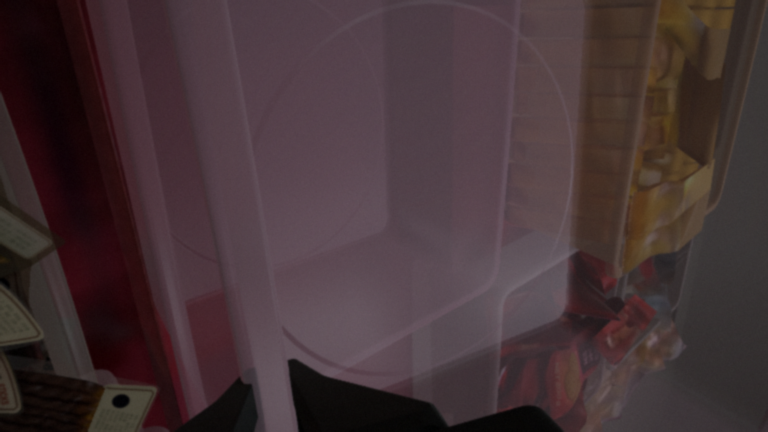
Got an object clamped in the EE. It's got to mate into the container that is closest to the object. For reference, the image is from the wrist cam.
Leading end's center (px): (435, 204)
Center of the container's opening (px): (379, 167)
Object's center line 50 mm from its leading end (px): (483, 226)
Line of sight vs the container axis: 42°
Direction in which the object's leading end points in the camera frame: [-0.45, -0.26, 0.85]
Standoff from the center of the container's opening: 43.5 mm
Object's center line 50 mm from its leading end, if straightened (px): (498, 225)
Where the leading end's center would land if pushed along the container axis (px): (390, 190)
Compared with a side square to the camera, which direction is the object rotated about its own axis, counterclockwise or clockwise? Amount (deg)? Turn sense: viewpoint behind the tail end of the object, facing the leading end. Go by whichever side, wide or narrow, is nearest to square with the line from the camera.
Counterclockwise, 31°
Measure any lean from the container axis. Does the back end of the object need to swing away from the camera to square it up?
Yes
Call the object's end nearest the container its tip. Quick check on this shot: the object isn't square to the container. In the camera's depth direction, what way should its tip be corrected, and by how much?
Toward the camera, 14°
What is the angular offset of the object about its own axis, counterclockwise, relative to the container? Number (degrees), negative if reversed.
1
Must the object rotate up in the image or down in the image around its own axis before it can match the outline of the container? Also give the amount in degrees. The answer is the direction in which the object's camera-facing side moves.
Up, 1°
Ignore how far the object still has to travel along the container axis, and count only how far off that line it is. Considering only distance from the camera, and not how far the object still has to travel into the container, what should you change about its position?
Move it closer to the camera
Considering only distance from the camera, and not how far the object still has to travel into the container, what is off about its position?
It is too far from the camera
